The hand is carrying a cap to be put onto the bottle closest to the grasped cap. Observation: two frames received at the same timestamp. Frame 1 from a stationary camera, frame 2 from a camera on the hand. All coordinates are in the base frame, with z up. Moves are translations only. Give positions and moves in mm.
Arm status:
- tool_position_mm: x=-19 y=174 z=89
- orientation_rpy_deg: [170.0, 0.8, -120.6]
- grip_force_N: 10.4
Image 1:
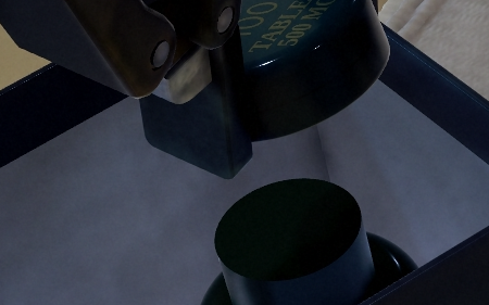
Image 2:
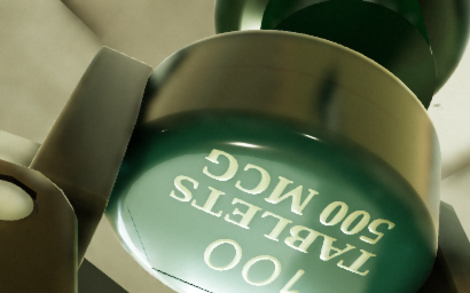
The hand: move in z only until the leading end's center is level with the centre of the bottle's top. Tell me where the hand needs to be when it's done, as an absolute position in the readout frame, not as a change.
x=-19 y=174 z=58

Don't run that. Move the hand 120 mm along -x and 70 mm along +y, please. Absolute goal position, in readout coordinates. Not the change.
x=-139 y=244 z=89
